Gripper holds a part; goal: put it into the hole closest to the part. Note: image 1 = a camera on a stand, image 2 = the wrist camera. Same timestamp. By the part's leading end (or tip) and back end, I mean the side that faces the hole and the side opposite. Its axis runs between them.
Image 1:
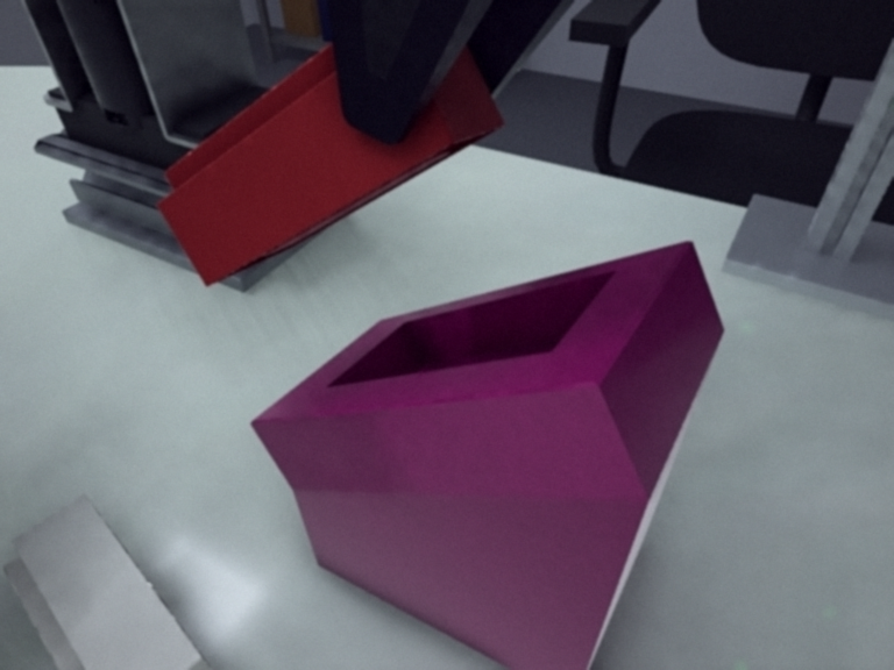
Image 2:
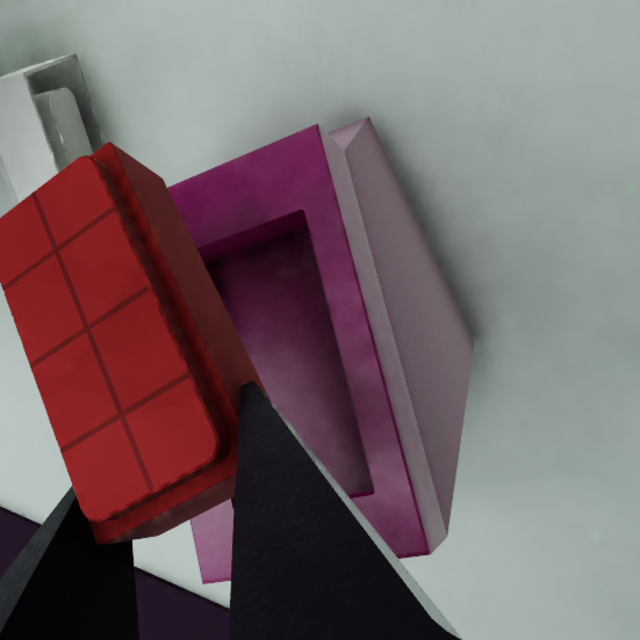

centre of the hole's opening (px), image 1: (460, 333)
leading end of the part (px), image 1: (353, 207)
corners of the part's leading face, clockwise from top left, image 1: (204, 288), (453, 142), (506, 124), (290, 248)
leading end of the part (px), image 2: (158, 348)
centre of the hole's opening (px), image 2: (269, 364)
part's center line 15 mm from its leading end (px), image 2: (117, 336)
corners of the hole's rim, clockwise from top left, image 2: (179, 254), (303, 208), (375, 494), (235, 518)
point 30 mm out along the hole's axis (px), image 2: (210, 358)
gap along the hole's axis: 0.0354 m
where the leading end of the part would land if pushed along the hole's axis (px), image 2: (235, 357)
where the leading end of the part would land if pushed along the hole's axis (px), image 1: (429, 353)
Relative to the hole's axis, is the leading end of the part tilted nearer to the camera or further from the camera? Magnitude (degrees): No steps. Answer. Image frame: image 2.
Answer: 1° further
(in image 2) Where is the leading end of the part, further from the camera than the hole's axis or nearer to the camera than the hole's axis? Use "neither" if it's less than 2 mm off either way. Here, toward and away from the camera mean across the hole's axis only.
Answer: further
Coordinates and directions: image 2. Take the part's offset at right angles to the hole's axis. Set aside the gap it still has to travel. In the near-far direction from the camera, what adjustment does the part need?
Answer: Move it nearer the camera.
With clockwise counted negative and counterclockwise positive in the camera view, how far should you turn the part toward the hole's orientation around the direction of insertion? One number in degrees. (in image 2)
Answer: -15°
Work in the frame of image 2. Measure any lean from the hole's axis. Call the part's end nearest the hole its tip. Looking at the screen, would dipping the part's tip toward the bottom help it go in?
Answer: No
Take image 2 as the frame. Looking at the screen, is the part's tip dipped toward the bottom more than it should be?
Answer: Yes
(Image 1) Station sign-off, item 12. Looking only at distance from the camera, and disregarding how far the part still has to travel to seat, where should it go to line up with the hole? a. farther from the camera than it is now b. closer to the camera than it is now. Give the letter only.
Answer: a
